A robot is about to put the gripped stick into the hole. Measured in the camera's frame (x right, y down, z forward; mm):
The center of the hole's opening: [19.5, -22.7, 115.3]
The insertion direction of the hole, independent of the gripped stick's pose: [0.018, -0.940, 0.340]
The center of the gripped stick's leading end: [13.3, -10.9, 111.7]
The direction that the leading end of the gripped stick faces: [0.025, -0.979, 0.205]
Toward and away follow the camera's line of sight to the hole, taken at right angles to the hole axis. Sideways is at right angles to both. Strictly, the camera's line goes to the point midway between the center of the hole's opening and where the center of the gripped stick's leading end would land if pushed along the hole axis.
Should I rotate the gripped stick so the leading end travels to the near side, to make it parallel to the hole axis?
No
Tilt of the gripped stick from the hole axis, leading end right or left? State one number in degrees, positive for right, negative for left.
1.6
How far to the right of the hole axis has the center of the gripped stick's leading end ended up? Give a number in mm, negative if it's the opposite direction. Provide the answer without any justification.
-6.1
